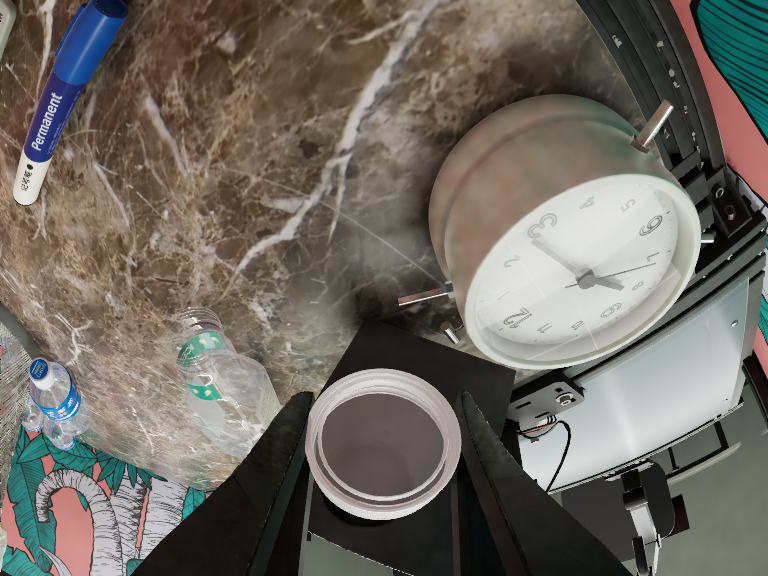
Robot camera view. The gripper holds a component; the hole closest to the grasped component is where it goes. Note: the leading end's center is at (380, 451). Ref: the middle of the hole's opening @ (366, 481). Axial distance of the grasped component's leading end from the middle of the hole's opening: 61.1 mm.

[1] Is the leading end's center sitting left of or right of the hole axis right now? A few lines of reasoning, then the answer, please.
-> Leading end at (380, 451), hole at (366, 481)
Gap along the axis ≈ 61.1 mm
Pushed straight in, it lands at (373, 491)
Its miss has a component of 7.4 px right
Scale that way ≈ 2.24 px/mm
Offset = 7.4 / 2.24 = 3.3 mm
Answer: right
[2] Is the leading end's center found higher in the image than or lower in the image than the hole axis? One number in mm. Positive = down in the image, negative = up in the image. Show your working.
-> Leading end at (380, 451), hole at (366, 481)
Gap along the axis ≈ 61.1 mm
Pushed straight in, it lands at (373, 491)
Its miss has a component of 8.9 px down in the image
Scale that way ≈ 2.08 px/mm
Offset = 8.9 / 2.08 = 4.3 mm
Answer: 4.3
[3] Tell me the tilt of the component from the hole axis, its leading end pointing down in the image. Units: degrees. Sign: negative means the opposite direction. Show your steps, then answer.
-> Leading end at (380, 451)
10 mm back along its center line: (382, 441)
If it were straight, that would be at (382, 440)
The difference has a component of 0.5 px down in the image
At about 3.46 px/mm, that's 0.5 / 3.46 = 0.1 mm
Its back end leans asin(0.1 / 10) = 1° that way, so its leading end points up in the image
Answer: -1
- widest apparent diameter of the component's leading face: 140 px
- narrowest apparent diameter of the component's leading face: 128 px
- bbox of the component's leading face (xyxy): [309, 390, 449, 520]
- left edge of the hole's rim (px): (318, 479)
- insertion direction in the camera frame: [-0.06, 0.70, 0.71]
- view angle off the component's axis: 17°
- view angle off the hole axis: 13°
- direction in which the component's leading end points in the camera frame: [-0.07, 0.69, 0.72]
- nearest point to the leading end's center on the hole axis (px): (369, 437)
